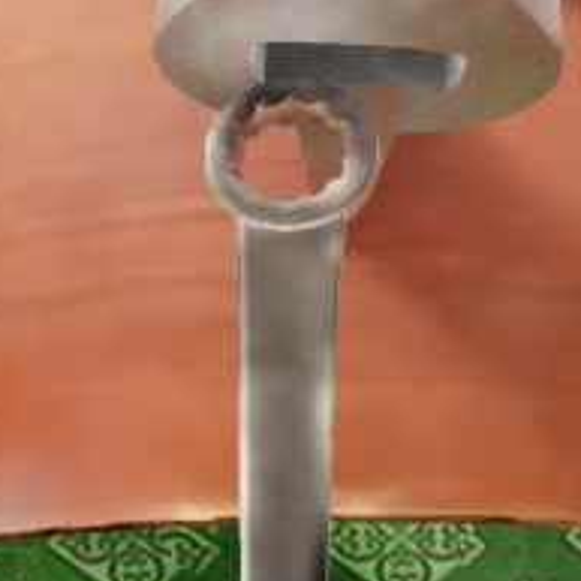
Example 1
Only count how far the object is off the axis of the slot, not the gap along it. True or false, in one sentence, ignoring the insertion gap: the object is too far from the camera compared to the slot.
True, it is too far from the camera.
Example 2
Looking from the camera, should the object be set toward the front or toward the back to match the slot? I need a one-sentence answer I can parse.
It should be set toward the front.
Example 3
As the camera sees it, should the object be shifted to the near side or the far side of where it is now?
the near side
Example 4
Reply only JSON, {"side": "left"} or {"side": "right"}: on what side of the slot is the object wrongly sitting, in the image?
{"side": "left"}
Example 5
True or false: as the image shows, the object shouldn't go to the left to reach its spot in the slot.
True
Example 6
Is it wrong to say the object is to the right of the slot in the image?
Yes
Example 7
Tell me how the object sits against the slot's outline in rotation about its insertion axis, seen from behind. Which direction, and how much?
Counterclockwise, 6 degrees
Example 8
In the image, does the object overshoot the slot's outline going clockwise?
No.
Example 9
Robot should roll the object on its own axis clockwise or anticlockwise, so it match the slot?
clockwise
